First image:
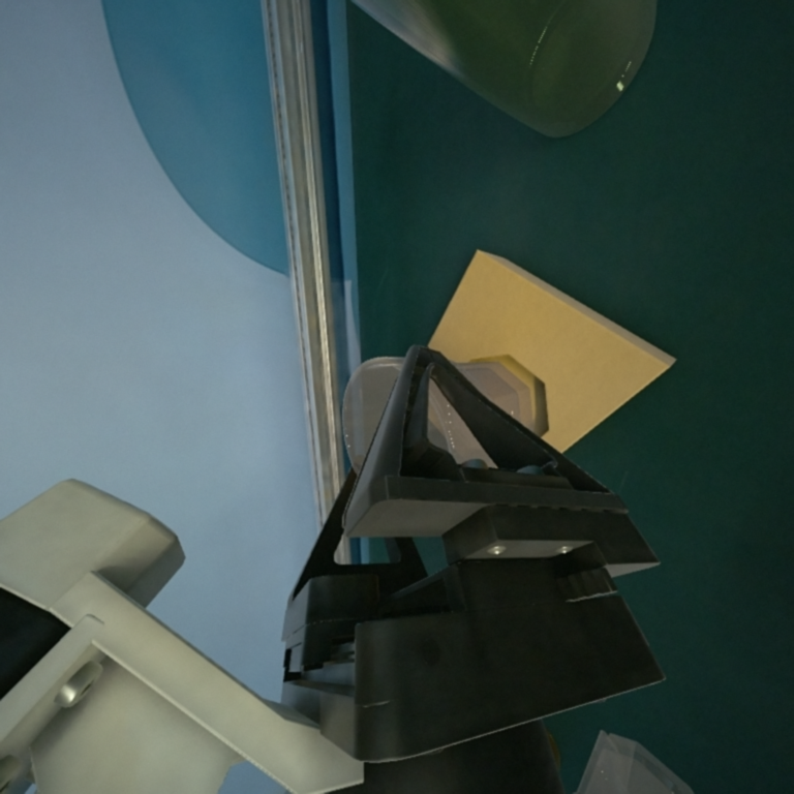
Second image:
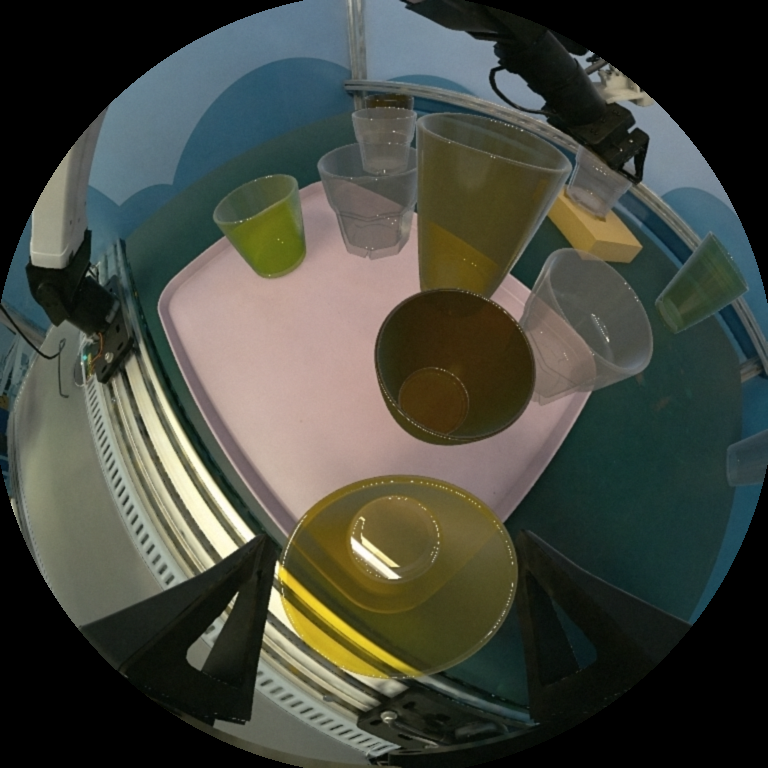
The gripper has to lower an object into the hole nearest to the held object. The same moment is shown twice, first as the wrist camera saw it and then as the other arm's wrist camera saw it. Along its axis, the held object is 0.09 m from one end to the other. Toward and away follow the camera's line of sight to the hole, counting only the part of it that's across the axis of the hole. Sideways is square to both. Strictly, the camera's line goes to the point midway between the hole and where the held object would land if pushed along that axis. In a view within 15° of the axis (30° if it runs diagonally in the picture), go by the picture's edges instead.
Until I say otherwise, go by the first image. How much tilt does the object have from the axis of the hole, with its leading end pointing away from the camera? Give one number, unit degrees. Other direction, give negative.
-1
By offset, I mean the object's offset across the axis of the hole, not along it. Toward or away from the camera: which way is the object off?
Away from the camera
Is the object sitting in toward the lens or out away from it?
out
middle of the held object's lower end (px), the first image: (486, 407)
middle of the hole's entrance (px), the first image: (493, 406)
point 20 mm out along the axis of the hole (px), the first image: (477, 412)
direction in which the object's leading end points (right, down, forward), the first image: [0.76, -0.17, 0.63]
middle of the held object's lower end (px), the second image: (585, 202)
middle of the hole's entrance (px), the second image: (585, 204)
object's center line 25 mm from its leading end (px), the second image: (593, 189)
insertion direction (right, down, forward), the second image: [0.01, 0.34, 0.94]
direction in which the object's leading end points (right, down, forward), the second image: [0.00, 0.34, 0.94]
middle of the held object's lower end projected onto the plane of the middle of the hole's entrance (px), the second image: (584, 203)
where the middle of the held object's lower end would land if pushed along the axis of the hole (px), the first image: (488, 407)
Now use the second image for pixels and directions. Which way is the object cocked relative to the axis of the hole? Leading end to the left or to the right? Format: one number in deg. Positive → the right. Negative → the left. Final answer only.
0
